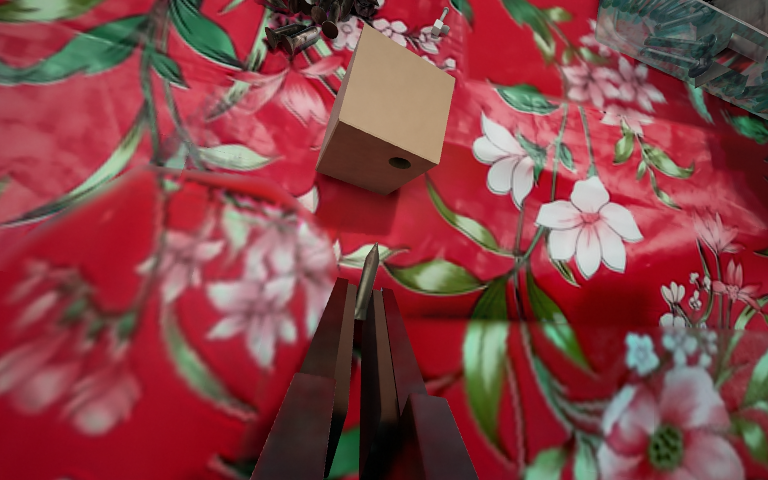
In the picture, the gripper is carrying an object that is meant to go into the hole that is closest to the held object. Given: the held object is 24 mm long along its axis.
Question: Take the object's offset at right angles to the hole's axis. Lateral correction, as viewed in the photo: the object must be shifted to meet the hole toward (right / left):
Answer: Right
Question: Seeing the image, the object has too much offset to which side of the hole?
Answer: The left
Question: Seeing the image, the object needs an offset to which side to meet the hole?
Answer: The right
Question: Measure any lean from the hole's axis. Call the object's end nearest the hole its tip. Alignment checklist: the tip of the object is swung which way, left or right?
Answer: right
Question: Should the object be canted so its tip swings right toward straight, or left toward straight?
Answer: Left
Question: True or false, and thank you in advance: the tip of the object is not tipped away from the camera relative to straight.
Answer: True
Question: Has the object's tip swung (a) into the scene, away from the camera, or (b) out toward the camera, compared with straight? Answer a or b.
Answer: b
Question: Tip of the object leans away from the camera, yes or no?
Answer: No
